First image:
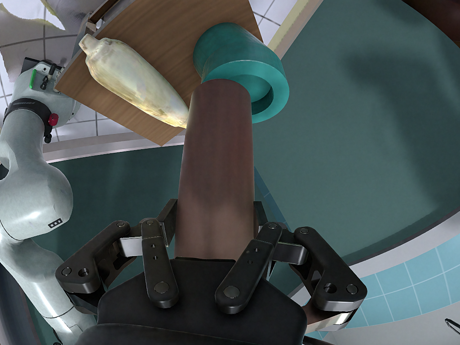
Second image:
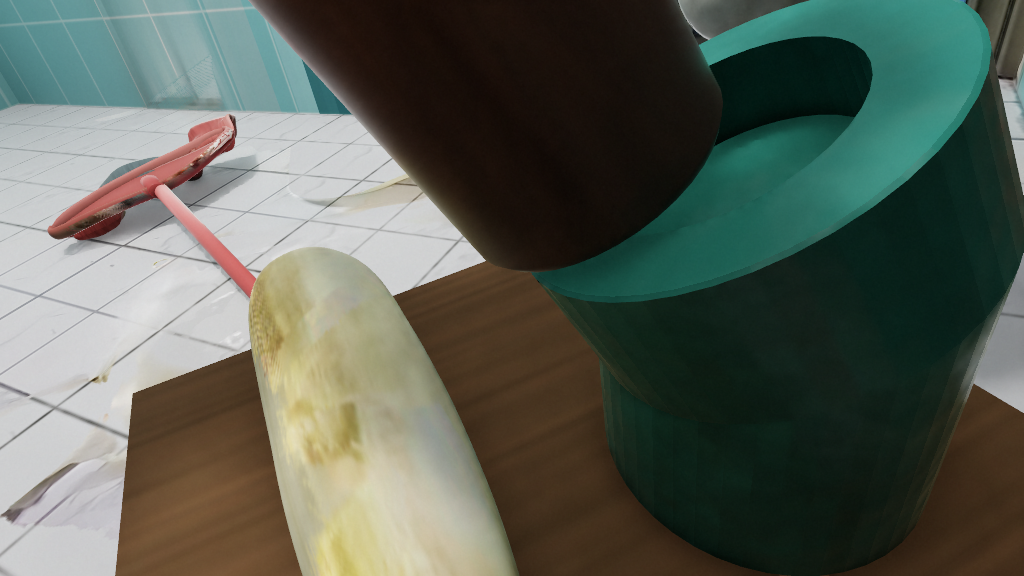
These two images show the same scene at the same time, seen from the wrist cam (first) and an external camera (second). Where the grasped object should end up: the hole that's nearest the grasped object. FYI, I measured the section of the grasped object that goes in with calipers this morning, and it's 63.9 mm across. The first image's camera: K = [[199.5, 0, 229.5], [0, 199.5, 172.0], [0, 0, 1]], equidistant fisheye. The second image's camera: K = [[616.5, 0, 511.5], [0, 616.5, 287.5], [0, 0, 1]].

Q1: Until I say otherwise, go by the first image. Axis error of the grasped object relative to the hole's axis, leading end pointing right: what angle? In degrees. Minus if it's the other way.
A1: 1

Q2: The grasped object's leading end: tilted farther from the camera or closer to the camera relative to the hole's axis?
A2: closer

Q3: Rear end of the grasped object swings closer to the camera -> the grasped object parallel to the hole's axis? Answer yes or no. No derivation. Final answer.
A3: yes

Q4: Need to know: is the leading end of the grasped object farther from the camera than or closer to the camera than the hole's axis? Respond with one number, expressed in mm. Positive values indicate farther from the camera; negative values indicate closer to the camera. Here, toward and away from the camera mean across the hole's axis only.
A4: -2.6

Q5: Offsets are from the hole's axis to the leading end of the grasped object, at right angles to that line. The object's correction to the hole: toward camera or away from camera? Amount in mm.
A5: Away from camera, 2.6 mm.

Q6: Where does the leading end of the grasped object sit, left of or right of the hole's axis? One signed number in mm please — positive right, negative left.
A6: -25.8

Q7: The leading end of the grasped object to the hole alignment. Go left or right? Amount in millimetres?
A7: right, 25.8 mm
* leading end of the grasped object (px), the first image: [221, 98]
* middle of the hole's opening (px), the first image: [244, 97]
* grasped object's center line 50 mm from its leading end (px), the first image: [219, 137]
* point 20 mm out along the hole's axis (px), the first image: [245, 110]
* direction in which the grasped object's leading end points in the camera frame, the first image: [0.02, -0.93, 0.36]
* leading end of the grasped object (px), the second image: [592, 173]
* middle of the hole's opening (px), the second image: [707, 130]
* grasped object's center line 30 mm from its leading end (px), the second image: [519, 66]
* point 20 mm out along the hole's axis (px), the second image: [667, 52]
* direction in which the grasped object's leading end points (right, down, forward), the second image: [0.57, 0.63, 0.52]
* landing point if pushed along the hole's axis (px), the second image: [603, 188]
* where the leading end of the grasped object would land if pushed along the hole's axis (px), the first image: [221, 95]

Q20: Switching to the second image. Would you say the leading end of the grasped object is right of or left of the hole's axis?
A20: left

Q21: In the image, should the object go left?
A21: No
